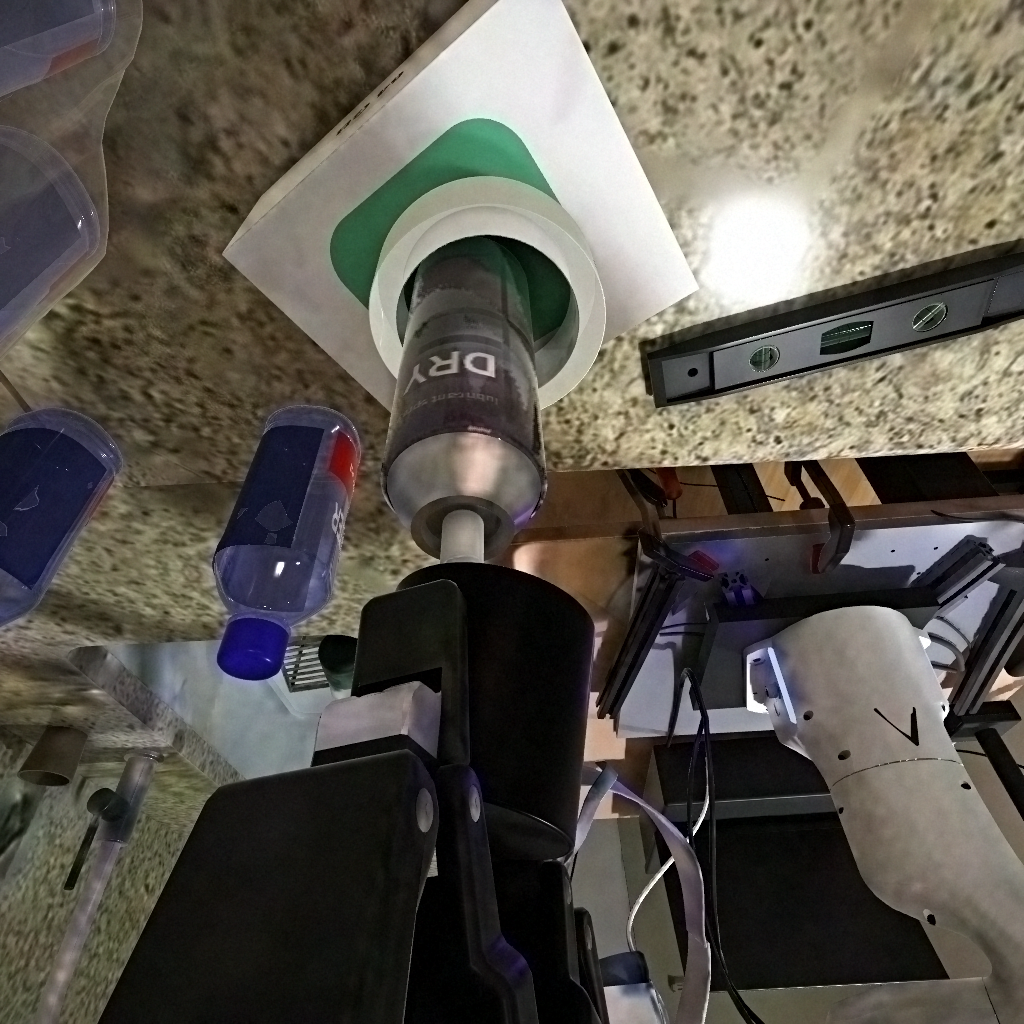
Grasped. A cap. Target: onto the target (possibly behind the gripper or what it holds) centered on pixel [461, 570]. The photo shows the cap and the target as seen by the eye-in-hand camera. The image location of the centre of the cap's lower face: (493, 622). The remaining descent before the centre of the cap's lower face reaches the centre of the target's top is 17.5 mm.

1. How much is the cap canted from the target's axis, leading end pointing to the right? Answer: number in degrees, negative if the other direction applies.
+11.7

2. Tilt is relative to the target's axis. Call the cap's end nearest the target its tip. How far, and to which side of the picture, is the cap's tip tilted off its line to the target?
11.7° to the right

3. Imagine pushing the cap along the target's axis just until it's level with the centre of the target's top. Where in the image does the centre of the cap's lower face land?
(492, 566)

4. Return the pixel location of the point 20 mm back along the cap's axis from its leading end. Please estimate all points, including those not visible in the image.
(476, 697)

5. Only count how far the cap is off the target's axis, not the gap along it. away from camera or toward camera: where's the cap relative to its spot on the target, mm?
toward camera, 1.8 mm

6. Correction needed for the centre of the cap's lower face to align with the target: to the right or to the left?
Left

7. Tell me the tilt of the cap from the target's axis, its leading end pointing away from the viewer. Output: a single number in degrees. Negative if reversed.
-2.8

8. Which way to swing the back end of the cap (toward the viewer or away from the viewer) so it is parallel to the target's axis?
Toward
